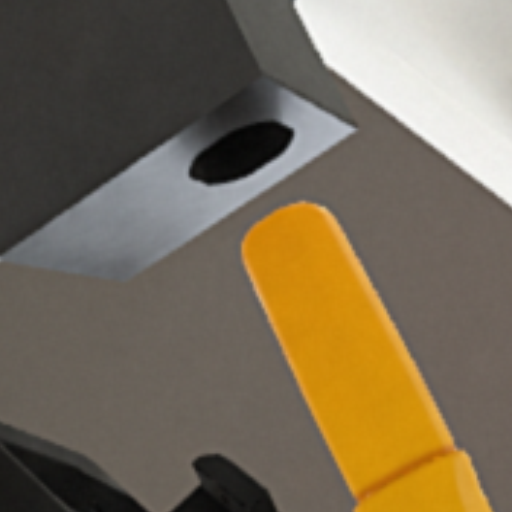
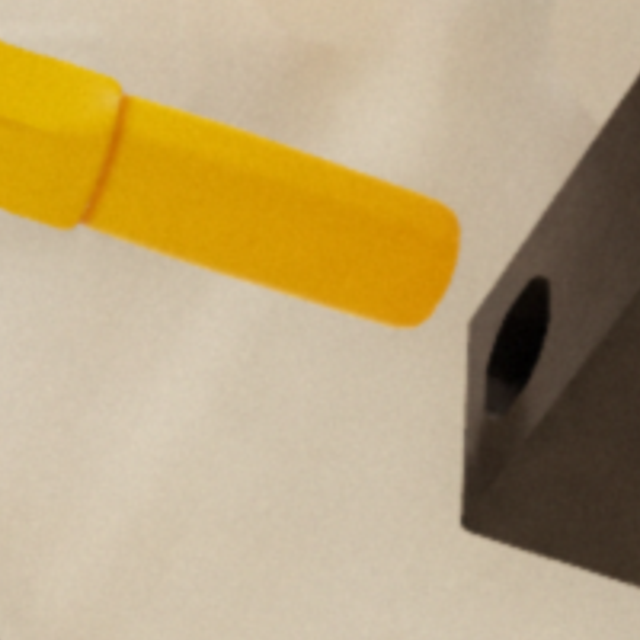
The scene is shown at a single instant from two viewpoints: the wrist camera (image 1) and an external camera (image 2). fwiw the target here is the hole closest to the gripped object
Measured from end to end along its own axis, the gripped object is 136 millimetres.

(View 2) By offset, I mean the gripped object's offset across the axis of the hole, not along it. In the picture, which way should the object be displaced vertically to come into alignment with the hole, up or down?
Down

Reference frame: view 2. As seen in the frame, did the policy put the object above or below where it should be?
Above

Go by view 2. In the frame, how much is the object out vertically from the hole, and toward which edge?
3.9 mm, toward the top edge

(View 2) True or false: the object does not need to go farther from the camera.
True

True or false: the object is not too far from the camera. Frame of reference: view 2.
False

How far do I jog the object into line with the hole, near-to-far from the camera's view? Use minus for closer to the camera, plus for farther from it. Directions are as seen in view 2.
-2.7 mm

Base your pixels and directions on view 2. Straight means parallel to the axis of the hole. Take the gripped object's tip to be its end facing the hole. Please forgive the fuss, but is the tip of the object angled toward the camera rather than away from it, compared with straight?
Yes
